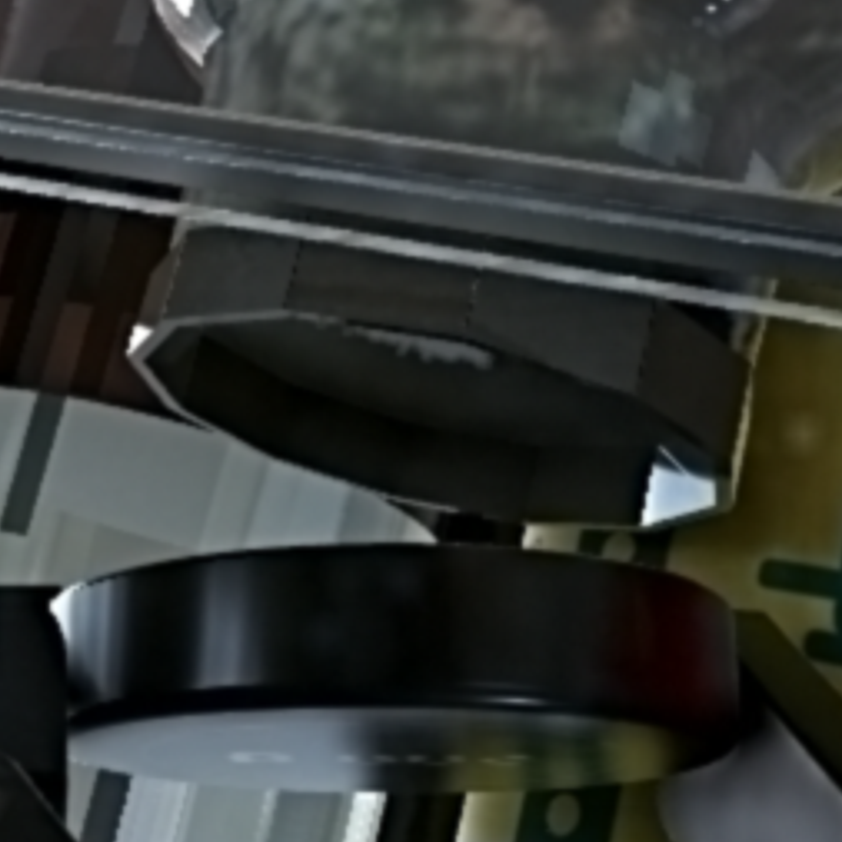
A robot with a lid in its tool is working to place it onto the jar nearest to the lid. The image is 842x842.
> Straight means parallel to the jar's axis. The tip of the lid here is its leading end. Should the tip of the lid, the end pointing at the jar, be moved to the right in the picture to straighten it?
Yes
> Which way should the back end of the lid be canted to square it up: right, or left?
It should be canted left.
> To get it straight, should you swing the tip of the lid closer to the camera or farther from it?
closer
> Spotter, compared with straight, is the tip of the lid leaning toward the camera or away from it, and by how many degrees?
Away from the camera, 1.6°
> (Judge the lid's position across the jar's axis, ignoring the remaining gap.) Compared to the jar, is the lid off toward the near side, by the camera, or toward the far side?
Toward the far side, 7.9 mm.
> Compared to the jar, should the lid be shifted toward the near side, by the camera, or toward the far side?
Toward the near side, 7.9 mm.
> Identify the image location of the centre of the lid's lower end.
[377, 620]
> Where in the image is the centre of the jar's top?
[419, 433]
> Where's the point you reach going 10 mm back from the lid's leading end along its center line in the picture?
[380, 734]
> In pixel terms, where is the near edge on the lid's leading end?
[395, 539]
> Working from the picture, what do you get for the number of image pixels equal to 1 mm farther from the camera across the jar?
3.2
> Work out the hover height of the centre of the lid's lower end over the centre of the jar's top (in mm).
15.3 mm
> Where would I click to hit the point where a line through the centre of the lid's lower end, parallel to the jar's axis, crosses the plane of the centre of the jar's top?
[418, 458]
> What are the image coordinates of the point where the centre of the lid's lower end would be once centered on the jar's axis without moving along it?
[376, 602]
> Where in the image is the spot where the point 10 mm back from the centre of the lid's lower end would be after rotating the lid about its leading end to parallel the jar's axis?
[349, 730]
